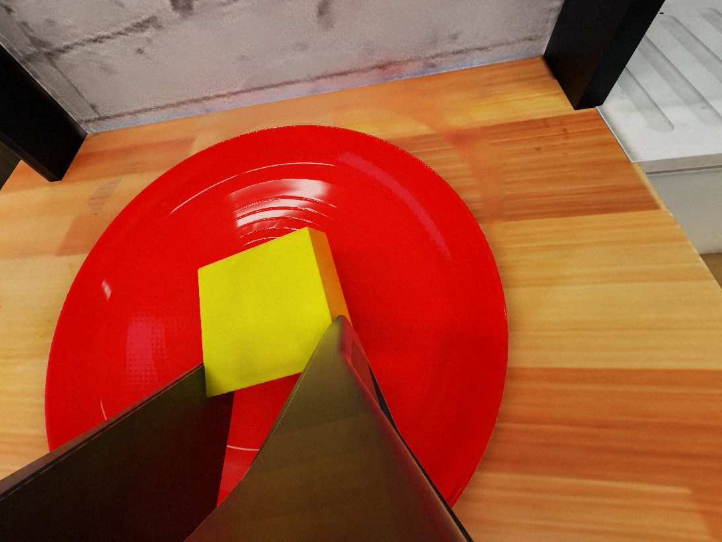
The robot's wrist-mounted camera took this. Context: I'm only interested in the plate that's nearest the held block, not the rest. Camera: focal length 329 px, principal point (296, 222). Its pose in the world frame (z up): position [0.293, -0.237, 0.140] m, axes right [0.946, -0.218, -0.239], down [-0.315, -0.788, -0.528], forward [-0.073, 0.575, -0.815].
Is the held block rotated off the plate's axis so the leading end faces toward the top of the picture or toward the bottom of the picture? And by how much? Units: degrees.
Up, 7°
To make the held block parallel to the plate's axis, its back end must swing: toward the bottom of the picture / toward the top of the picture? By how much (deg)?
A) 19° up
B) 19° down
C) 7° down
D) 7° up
D
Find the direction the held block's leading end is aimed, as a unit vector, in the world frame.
[0.17, 0.09, -0.98]
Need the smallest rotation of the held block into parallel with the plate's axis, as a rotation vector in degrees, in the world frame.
[-5, 10, 0]
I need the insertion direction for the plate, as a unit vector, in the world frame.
[0.00, 0.00, -1.00]
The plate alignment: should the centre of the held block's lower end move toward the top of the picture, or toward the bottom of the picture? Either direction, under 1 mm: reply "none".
Up
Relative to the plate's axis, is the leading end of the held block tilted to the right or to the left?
Right
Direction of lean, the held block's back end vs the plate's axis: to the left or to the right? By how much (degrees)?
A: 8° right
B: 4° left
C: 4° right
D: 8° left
D
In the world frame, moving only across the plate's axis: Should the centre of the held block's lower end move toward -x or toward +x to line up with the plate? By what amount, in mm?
-x, 15 mm
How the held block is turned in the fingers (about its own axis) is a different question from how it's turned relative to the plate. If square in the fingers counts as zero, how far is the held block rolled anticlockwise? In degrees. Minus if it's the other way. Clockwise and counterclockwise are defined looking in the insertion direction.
-1
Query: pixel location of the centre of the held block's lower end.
(288, 297)
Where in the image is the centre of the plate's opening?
(250, 282)
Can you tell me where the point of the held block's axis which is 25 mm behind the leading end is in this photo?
(256, 280)
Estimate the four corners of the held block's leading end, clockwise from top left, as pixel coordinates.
(235, 266), (325, 232), (355, 336), (248, 368)
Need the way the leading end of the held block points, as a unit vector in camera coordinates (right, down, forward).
[0.38, 0.40, 0.84]
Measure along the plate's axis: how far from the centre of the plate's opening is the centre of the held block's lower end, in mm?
5 mm
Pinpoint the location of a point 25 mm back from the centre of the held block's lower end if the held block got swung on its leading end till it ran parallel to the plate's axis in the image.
(267, 269)
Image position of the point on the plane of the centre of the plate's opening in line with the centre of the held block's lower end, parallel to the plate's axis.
(292, 302)
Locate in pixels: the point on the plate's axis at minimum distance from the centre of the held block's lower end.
(246, 277)
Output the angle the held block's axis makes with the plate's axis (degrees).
11°
